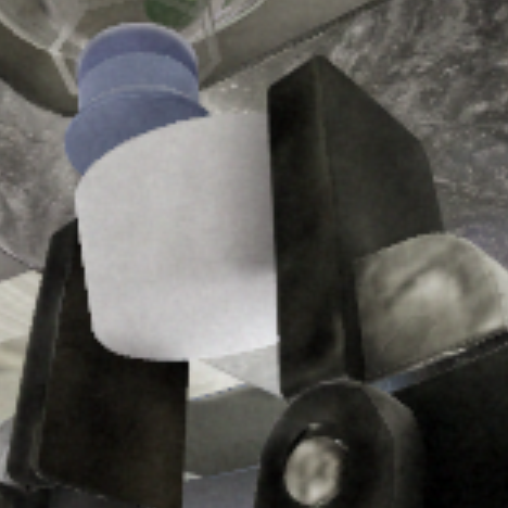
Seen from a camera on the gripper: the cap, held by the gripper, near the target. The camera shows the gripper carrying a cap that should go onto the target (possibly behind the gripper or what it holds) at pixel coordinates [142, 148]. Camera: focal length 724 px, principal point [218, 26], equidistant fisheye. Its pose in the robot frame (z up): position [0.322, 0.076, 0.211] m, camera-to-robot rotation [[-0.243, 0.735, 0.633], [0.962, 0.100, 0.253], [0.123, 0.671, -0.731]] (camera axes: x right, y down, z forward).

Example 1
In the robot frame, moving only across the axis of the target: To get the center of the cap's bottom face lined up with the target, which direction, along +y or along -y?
-y

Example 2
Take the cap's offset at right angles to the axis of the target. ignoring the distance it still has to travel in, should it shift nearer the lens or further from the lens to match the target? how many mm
further from the lens, 2 mm

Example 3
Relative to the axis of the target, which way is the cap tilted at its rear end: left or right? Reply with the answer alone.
right

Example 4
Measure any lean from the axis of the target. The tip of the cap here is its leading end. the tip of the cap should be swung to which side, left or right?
right

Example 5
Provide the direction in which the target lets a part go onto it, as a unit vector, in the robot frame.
[0.00, 0.00, -1.00]

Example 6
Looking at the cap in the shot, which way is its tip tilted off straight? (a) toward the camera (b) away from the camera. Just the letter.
a

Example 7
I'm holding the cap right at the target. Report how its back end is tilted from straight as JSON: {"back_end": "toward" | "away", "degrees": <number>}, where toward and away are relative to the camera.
{"back_end": "away", "degrees": 8}

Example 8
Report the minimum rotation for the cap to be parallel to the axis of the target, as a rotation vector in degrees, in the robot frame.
[6, -6, 0]
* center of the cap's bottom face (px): [206, 185]
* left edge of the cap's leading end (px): [76, 206]
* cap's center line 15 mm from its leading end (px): [231, 300]
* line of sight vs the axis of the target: 52 deg
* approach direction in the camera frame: [-0.12, -0.67, 0.73]
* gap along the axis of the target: 0.009 m
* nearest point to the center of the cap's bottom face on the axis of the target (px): [146, 203]
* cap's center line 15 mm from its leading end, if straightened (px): [221, 295]
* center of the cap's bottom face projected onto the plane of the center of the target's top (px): [198, 130]
